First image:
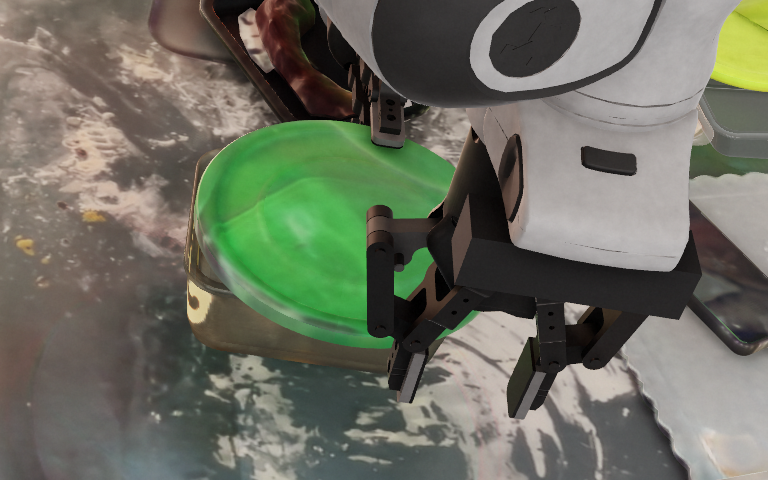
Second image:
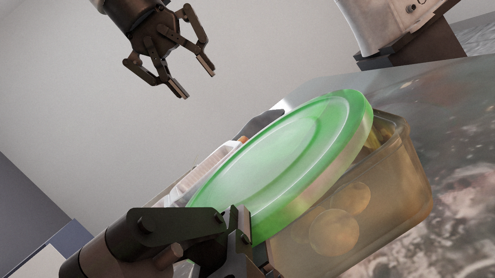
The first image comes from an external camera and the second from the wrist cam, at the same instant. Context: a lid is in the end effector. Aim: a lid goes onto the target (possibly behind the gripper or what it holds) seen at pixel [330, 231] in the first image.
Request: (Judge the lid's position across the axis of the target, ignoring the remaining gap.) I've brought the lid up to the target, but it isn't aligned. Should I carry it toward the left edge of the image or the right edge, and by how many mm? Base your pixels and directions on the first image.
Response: The left edge, 11.9 mm
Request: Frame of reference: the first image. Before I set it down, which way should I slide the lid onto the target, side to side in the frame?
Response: Left
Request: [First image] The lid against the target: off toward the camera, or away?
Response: toward the camera
